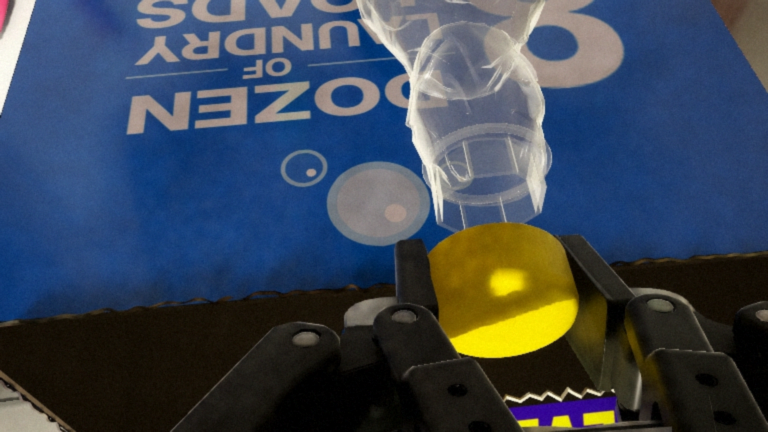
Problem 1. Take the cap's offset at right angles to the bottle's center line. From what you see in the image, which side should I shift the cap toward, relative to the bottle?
The right
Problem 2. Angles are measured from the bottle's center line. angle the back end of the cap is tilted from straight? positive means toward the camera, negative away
+7.2°
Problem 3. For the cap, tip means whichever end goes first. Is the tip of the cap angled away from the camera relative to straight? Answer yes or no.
yes
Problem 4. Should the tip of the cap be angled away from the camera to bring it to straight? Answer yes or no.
no
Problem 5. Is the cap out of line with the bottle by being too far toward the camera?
Yes
